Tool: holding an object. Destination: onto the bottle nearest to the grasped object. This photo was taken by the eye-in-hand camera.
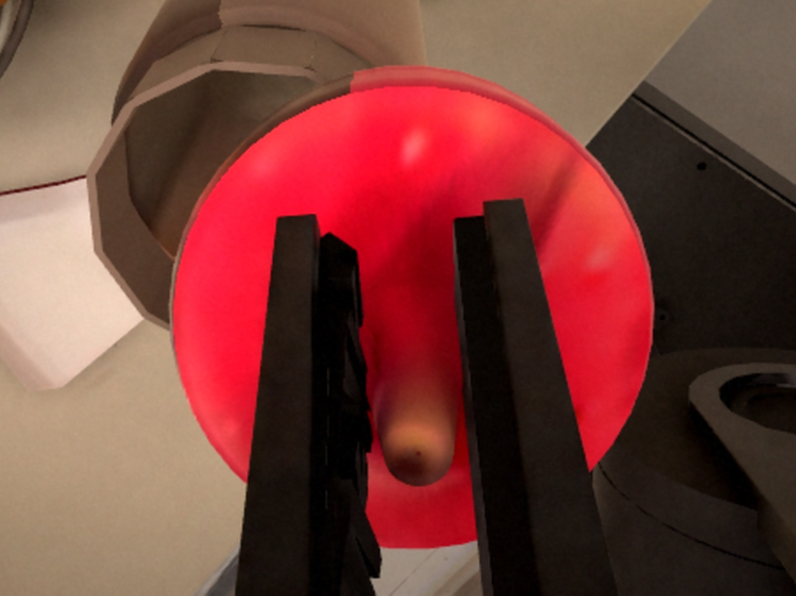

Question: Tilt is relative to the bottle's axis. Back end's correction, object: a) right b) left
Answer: a
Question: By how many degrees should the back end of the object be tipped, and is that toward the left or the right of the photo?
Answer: 4°, toward the right.
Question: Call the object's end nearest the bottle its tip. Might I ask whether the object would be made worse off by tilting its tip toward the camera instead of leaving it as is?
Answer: No
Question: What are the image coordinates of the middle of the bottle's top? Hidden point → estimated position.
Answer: (259, 226)
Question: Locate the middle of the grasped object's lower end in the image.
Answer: (406, 284)
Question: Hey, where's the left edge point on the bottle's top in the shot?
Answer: (86, 206)
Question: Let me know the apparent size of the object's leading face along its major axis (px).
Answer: 428
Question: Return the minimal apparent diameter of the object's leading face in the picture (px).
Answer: 417
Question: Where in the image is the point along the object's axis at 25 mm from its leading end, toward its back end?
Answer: (407, 328)
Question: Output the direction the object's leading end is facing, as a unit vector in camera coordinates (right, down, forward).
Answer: [0.03, -0.17, 0.98]
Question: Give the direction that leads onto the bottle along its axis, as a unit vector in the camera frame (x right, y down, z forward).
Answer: [0.02, -0.51, 0.86]
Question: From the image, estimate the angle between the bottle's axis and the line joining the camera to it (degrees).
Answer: 30
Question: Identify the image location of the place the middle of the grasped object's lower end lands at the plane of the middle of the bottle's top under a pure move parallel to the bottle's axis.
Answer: (404, 228)
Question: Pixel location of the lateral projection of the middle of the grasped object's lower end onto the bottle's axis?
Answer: (244, 281)
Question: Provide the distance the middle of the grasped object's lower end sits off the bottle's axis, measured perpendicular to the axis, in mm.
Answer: 23.1
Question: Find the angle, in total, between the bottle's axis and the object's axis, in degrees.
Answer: 21
